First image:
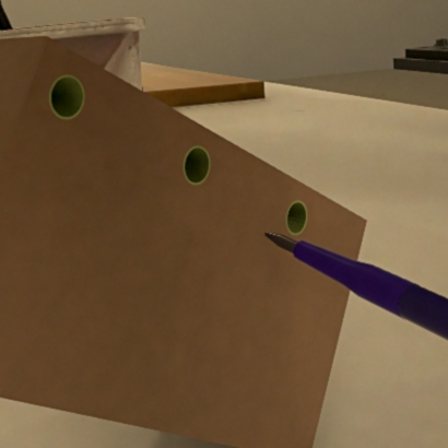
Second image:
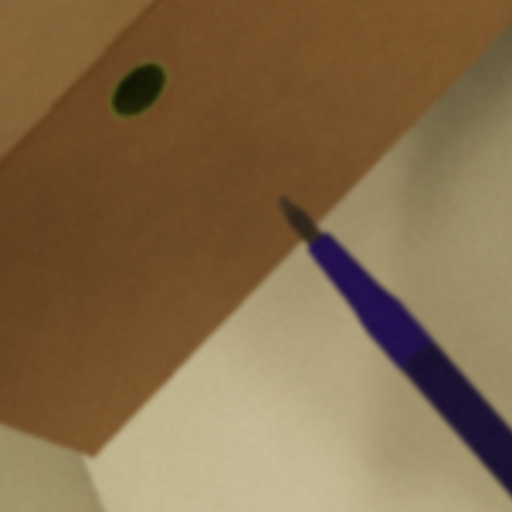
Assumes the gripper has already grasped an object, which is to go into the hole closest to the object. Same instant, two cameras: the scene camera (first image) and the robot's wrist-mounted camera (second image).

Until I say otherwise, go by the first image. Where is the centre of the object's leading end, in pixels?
(266, 233)
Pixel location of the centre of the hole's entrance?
(196, 165)
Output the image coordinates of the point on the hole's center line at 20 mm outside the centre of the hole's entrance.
(321, 187)
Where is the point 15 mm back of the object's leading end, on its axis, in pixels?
(370, 283)
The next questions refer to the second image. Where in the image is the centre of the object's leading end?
(280, 198)
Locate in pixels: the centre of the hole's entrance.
(139, 90)
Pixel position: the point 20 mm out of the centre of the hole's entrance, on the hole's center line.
(281, 233)
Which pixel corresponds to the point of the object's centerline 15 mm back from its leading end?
(386, 319)
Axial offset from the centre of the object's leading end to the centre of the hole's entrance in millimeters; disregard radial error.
13 mm
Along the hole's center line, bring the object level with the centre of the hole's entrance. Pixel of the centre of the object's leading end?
(189, 108)
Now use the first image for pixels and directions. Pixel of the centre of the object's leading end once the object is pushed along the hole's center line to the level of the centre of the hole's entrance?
(190, 213)
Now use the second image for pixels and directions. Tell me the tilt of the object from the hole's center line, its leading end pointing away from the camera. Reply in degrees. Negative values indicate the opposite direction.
-10.0
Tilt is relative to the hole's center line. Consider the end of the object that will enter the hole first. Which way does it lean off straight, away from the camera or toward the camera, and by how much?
Toward the camera, 10.0°
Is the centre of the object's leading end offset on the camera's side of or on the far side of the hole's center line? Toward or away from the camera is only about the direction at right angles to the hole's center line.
far side
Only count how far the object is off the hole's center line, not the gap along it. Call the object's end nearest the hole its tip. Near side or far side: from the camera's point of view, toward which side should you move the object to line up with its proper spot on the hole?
Near side
